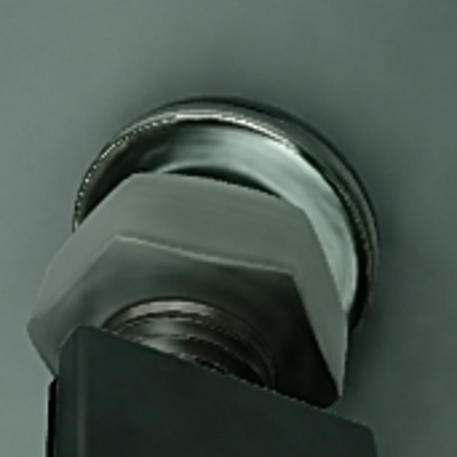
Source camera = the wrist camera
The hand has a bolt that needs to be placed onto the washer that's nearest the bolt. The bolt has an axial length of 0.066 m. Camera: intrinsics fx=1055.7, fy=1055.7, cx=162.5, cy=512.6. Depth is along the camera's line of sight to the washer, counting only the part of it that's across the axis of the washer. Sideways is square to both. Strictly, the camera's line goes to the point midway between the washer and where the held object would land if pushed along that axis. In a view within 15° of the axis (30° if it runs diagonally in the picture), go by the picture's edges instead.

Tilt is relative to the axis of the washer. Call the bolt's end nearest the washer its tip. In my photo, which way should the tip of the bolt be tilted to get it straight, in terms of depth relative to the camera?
Away from the camera
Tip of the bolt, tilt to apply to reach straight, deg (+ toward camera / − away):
-3.8°
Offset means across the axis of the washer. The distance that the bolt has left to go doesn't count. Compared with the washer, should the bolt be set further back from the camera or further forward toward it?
Further back
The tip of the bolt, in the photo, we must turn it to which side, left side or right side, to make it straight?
right
